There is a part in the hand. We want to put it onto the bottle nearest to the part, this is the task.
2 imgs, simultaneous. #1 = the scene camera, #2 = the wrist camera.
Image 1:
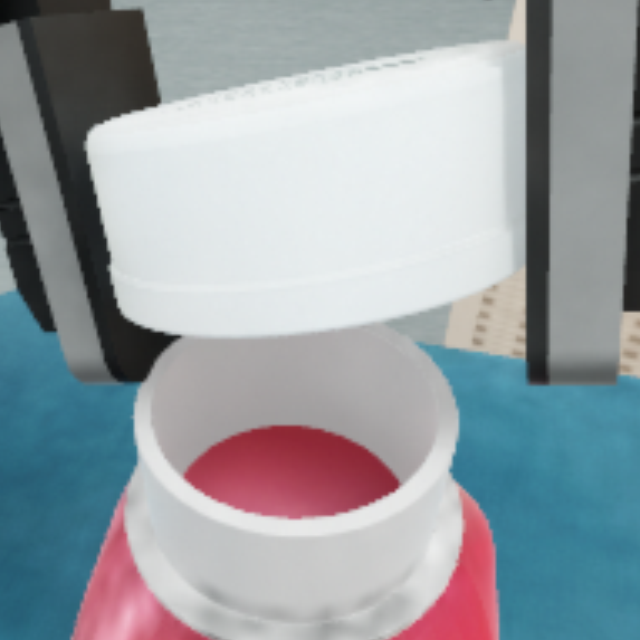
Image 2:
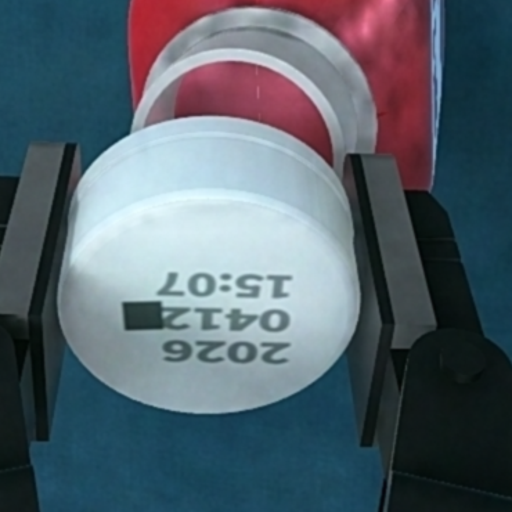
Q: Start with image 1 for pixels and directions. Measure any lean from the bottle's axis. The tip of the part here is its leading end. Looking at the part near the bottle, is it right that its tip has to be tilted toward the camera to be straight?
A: No

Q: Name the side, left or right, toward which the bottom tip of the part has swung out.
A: right

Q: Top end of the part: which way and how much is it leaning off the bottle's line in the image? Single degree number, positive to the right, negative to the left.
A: -9.0°

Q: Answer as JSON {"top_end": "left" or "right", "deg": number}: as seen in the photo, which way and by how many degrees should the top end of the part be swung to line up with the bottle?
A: {"top_end": "right", "deg": 9.0}

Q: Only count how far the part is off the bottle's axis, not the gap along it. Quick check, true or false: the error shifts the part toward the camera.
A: False

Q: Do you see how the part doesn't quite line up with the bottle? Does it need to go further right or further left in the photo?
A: It needs to go further left.
